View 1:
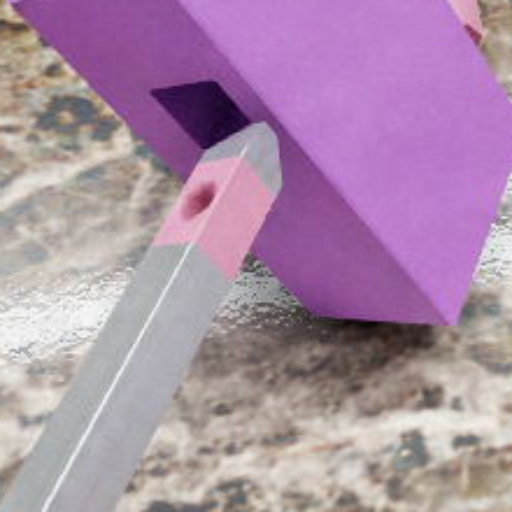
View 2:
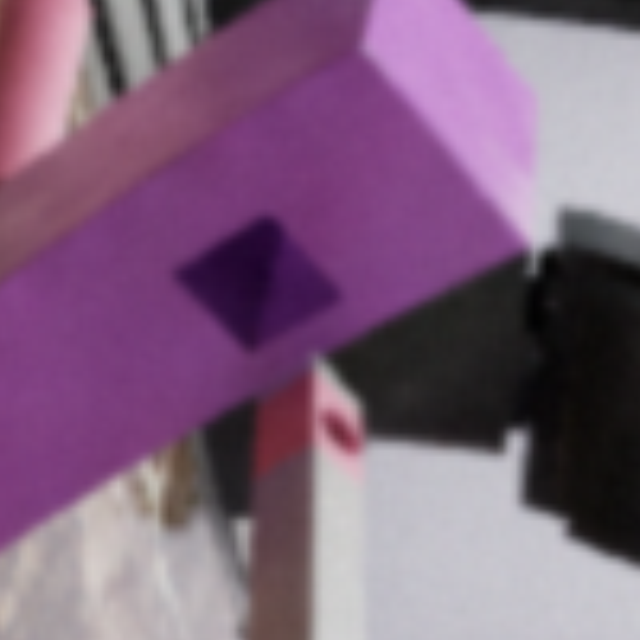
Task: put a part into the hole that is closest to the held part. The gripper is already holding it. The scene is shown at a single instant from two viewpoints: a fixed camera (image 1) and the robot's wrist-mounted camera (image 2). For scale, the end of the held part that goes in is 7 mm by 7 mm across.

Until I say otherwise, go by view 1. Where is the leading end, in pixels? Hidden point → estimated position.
(264, 130)
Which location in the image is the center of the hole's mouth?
(208, 117)
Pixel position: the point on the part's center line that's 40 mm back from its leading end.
(100, 429)
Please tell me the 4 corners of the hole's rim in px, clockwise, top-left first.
(147, 90), (214, 79), (270, 144), (203, 150)
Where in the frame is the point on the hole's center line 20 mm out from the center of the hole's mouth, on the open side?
(135, 250)
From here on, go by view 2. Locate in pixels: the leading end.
(309, 368)
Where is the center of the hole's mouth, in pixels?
(258, 284)
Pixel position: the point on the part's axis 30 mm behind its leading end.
(306, 553)
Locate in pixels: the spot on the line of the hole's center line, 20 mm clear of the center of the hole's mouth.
(228, 394)
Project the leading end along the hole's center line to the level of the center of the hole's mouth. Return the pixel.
(312, 356)
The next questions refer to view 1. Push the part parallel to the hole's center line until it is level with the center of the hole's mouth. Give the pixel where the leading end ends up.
(271, 115)
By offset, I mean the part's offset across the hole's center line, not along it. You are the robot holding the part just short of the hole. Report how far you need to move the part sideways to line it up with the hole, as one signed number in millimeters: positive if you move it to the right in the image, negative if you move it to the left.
-7 mm
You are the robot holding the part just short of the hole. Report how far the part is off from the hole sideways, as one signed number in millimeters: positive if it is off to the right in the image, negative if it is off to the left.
+7 mm
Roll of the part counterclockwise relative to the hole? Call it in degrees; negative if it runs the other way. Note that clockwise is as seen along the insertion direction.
+2
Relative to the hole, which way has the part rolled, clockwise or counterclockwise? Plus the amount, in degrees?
counterclockwise, 2 degrees
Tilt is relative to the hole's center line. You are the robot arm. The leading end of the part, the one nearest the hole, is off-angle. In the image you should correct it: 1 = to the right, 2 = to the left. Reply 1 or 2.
2
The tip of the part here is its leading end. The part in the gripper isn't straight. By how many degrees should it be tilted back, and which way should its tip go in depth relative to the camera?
5°, tip toward the camera
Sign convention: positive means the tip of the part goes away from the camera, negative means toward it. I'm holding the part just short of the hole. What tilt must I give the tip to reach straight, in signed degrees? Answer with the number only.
-5
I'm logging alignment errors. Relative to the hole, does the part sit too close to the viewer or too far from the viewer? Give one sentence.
It sits too close to the viewer.
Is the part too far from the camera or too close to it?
Too close to the camera, by 7 mm.
